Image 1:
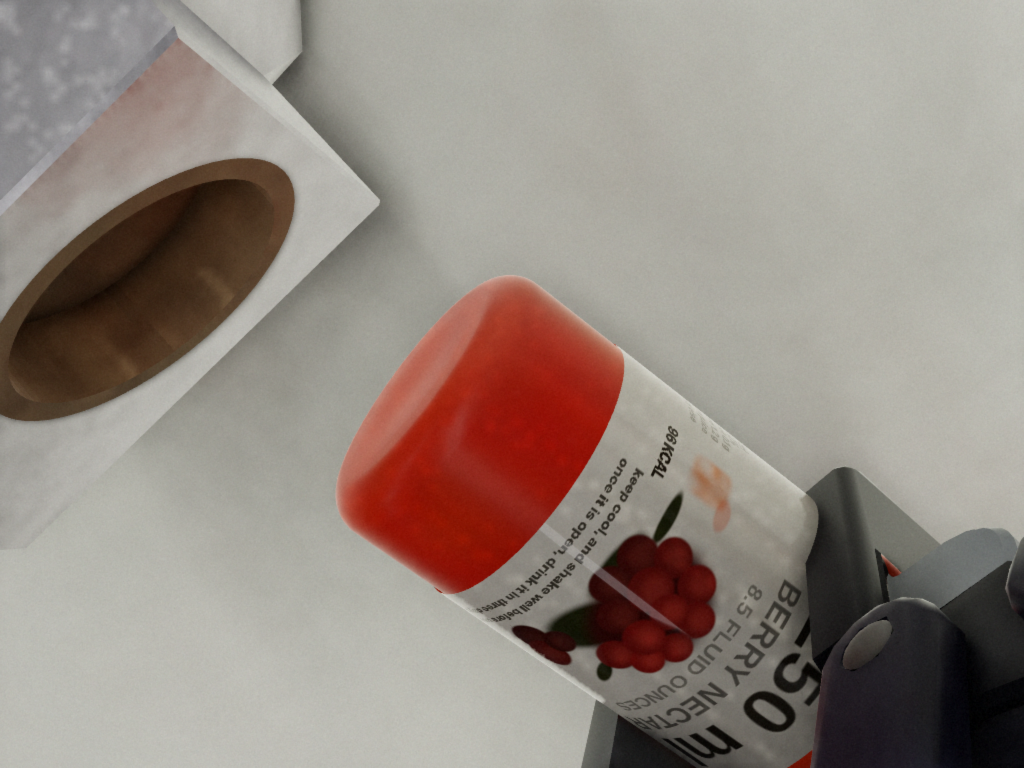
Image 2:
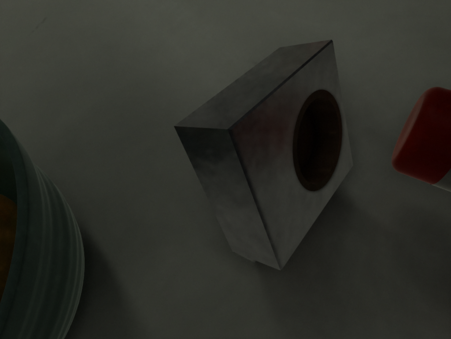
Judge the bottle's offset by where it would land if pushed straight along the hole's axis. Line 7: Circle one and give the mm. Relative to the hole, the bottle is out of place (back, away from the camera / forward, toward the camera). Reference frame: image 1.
Forward, toward the camera, 1.5 mm
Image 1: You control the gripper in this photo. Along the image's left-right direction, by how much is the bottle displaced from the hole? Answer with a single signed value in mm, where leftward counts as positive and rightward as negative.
-14.4 mm
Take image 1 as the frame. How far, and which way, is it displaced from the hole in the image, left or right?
14.4 mm right
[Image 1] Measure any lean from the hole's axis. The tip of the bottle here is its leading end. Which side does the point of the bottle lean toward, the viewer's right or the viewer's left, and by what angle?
The viewer's left, 12.9°
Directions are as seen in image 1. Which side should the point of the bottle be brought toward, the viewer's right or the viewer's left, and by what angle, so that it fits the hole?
The viewer's right, 12.9°
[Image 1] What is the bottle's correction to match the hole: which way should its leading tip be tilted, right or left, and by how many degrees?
Right, 12.9 degrees
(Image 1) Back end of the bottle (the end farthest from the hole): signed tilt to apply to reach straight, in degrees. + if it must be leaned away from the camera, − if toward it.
-24.3°
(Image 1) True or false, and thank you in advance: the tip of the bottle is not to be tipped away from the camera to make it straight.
False
